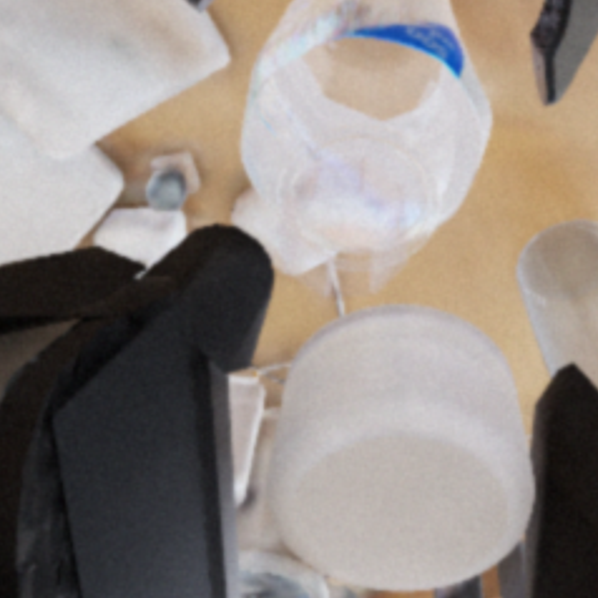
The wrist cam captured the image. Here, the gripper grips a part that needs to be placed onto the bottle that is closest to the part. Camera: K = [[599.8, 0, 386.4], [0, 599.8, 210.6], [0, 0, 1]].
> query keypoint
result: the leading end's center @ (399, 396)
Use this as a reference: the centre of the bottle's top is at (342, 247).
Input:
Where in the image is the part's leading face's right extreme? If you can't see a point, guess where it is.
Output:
(513, 402)
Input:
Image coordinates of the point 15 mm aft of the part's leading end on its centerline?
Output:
(399, 495)
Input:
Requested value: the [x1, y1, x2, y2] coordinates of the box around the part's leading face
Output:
[286, 302, 514, 476]
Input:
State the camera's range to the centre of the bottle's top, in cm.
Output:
10.9 cm
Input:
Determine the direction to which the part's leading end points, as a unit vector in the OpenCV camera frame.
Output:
[0.02, -0.44, 0.90]
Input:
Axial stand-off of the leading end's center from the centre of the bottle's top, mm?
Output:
35 mm
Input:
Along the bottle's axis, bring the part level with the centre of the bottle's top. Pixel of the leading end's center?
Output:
(396, 246)
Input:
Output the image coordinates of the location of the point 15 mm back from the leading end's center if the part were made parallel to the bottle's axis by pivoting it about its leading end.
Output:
(401, 503)
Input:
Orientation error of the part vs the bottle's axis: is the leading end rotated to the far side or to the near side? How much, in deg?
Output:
Far side, 5 degrees
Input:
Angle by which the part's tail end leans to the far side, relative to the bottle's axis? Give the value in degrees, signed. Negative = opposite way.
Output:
-5
